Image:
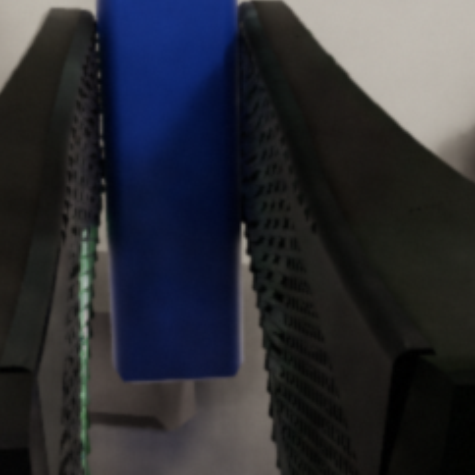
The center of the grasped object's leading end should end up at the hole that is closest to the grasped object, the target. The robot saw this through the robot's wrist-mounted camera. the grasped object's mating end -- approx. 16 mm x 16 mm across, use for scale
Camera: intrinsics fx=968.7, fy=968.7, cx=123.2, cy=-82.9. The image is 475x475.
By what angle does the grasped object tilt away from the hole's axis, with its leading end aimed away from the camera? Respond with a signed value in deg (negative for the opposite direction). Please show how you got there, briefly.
If it were straight, the grasped object would be seen about 42° from end-on
It's seen about 54° from end-on
Its back end leans 54 - 42 = 12° further from the camera, so its leading end points nearer to the camera
Answer: -12
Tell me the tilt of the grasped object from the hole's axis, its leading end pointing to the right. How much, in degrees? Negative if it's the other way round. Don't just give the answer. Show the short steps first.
Leading end at [175, 352]
30 mm back along its center line: [168, 134]
If it were straight, that would be at [206, 166]
The difference has a component of 42.7 px to the left
At about 8.47 px/mm, that's 42.7 / 8.47 = 5.0 mm
Its back end leans asin(5.0 / 30) = 10° that way, so its leading end points to the right
Answer: 10
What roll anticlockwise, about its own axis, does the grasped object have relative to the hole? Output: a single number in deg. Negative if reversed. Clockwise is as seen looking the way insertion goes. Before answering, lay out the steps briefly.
Across its leading end, its midline runs from [121, 355] to [230, 349]
Matched to the hole, that would run from [121, 354] to [230, 350]
So it's rolled about 2° anticlockwise
Answer: 2
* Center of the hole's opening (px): [127, 367]
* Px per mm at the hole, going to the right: 7.7
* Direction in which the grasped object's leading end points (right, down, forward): [0.04, 0.98, 0.21]
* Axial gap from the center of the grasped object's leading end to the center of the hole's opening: 3.3 mm
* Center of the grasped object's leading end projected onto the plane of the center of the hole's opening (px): [172, 370]
